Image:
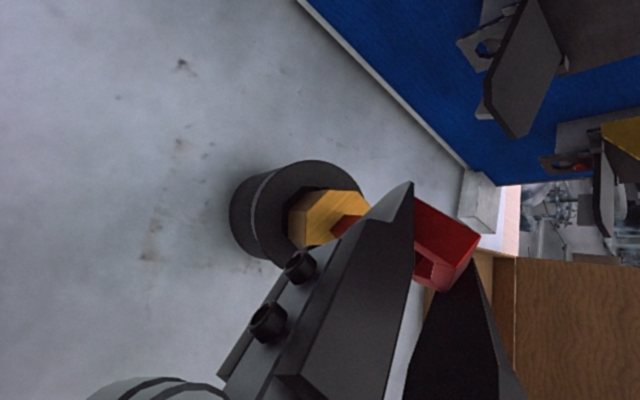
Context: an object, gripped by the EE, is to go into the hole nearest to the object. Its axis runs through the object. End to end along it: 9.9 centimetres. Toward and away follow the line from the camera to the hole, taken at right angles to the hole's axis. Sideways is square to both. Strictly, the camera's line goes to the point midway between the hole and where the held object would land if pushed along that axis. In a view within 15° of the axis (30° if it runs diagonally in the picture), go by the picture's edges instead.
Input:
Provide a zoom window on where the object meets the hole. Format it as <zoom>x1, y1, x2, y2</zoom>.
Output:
<zoom>200, 100, 500, 400</zoom>
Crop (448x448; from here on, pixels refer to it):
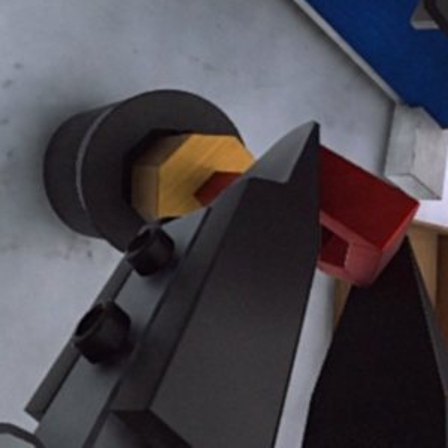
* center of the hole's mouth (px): (170, 177)
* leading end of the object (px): (177, 185)
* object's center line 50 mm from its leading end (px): (244, 197)
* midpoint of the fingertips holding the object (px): (347, 179)
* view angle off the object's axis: 19°
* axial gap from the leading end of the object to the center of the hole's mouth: 2 mm
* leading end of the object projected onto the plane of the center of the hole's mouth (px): (176, 185)

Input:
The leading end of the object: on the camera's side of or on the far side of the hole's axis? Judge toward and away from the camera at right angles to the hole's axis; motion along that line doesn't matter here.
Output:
far side

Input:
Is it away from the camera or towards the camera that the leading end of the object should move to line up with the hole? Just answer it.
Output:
towards

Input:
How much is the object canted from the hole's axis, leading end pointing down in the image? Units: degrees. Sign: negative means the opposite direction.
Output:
4

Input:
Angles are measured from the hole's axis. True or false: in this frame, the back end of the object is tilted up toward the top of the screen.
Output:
True

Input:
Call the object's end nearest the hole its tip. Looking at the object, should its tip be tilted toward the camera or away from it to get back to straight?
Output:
away

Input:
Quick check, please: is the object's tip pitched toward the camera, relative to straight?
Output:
Yes
